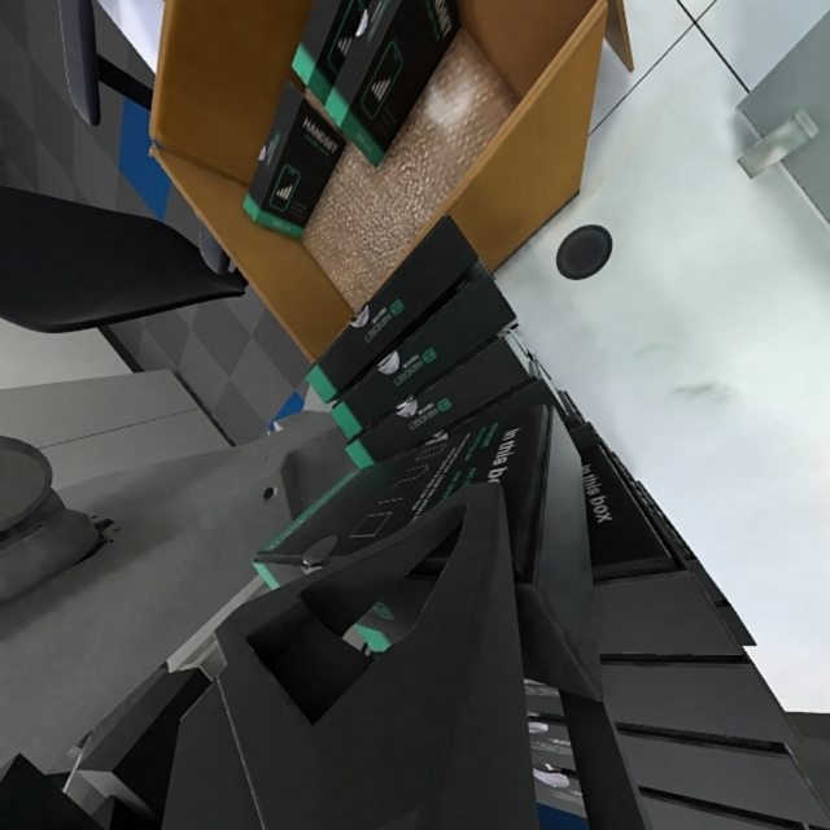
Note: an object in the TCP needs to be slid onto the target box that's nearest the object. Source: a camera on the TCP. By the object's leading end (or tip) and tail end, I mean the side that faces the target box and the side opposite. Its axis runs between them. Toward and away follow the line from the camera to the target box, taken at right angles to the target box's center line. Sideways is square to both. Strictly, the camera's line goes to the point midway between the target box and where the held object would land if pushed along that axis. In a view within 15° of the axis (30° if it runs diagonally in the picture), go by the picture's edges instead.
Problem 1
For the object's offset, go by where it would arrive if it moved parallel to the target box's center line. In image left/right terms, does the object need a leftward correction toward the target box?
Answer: No

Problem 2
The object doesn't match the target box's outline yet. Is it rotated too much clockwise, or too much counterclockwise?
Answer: It's rotated too much clockwise.

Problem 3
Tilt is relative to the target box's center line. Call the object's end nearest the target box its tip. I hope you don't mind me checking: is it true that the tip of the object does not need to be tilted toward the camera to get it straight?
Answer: Yes

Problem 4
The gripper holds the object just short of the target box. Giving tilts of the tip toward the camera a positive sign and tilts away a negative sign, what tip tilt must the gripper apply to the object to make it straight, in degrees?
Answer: -9°

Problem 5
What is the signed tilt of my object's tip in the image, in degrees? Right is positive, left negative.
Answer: 2°

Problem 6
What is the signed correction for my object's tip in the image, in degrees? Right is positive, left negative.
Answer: -2°

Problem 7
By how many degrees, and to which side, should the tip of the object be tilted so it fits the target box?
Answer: 2° to the left
